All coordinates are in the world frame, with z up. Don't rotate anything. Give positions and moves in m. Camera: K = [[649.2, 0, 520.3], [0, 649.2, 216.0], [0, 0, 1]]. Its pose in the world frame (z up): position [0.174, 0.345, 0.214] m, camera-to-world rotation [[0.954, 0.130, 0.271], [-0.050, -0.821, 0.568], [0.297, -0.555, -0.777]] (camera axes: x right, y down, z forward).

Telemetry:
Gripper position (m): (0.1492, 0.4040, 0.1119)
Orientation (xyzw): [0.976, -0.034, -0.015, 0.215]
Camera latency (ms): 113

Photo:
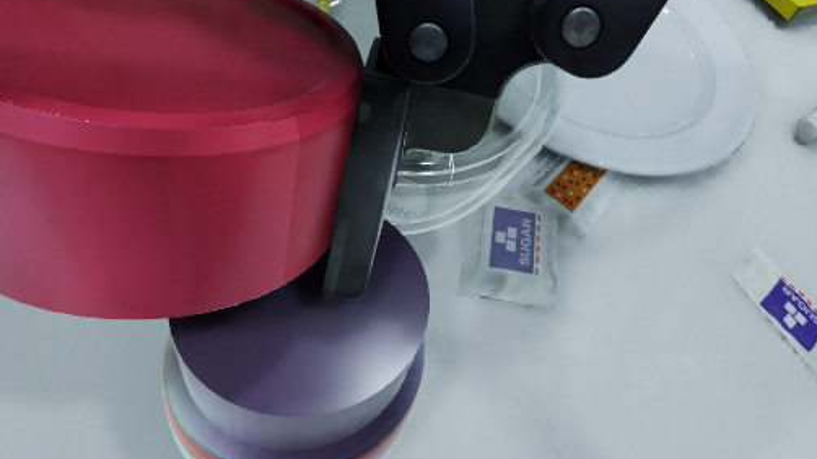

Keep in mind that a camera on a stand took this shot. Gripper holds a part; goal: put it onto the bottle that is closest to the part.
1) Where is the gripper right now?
(0.1492, 0.4040, 0.1119)

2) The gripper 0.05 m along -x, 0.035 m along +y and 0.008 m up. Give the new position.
(0.0992, 0.4390, 0.1199)

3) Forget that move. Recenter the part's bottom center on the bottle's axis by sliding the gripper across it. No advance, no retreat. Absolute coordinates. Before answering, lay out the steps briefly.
Now at (0.1492, 0.4040, 0.1119)
Move by (0.0218, -0.0067, 0.0000)
x: 0.1492 + 0.0218 = 0.1710
y: 0.4040 - 0.0067 = 0.3973
z: 0.1119 + 0.0000 = 0.1119
Final answer: (0.1710, 0.3973, 0.1119)
